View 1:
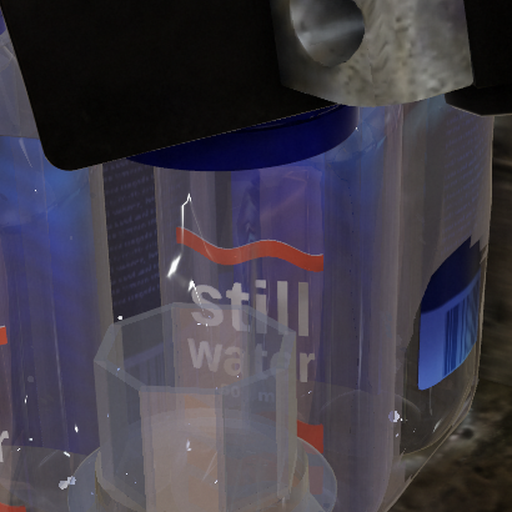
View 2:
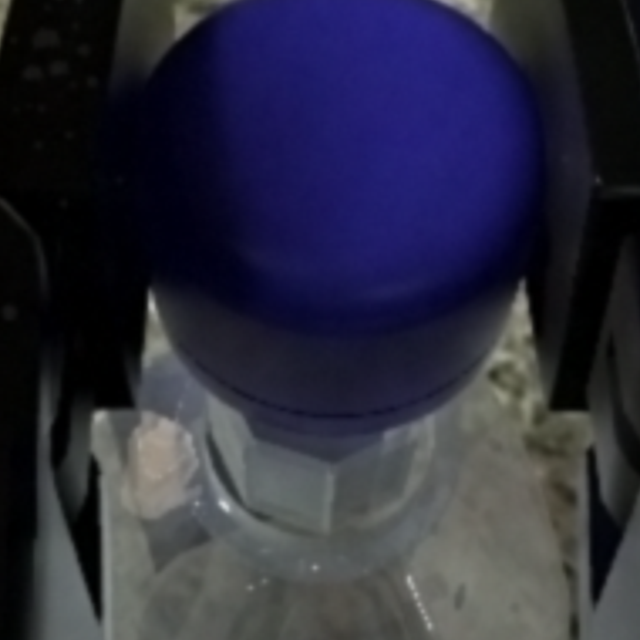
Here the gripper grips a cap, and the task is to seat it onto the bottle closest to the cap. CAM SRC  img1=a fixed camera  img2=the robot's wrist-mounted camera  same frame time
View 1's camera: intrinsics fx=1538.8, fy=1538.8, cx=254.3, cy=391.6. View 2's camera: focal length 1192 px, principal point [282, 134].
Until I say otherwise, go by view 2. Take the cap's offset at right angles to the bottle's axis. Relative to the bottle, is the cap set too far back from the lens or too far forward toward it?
Too far forward toward the lens, 3.8 mm.
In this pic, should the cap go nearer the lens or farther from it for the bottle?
Farther
